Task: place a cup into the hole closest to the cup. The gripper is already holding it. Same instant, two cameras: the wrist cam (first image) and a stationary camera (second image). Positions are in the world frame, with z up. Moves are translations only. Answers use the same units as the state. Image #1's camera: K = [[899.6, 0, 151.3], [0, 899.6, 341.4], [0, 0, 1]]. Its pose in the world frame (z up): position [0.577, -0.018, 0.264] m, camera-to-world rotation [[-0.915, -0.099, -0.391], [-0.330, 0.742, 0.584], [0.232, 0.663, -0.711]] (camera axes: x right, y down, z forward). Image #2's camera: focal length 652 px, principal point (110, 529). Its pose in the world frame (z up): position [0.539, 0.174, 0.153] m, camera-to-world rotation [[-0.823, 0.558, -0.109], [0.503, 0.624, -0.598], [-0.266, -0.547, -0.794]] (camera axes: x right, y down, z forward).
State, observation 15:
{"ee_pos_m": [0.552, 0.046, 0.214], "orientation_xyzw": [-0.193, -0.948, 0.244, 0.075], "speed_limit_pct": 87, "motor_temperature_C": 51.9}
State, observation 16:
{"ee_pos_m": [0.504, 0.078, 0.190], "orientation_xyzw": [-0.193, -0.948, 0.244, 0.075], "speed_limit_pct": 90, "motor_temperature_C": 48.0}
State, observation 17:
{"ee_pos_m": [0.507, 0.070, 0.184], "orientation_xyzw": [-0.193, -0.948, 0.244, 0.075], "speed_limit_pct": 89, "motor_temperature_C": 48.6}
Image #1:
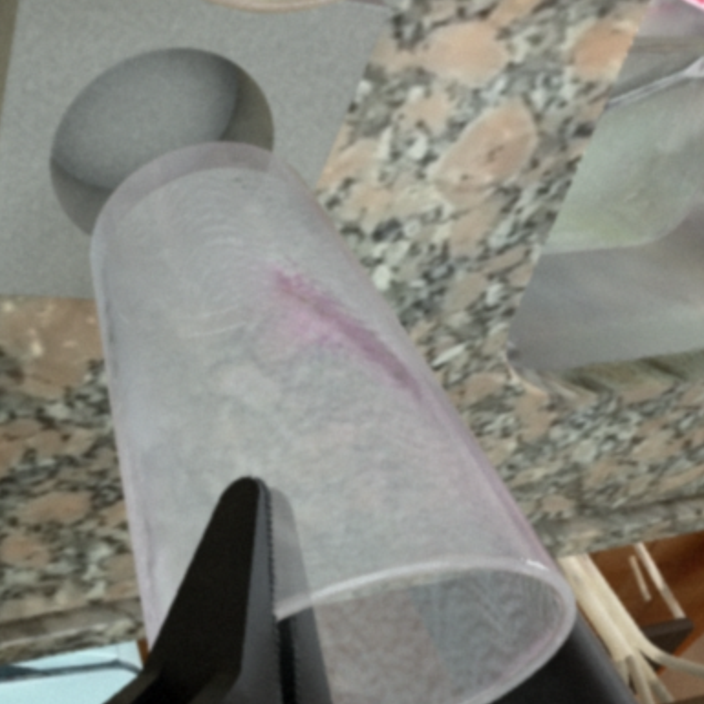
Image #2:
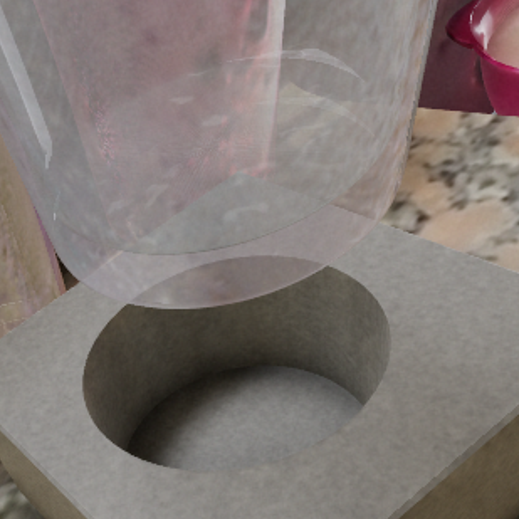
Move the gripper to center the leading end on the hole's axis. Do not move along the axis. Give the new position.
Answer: [0.509, 0.068, 0.184]
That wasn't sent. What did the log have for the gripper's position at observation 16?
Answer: [0.504, 0.078, 0.190]
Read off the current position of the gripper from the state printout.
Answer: [0.507, 0.070, 0.184]
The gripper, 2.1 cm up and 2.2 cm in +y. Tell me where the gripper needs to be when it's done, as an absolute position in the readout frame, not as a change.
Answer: [0.507, 0.092, 0.205]
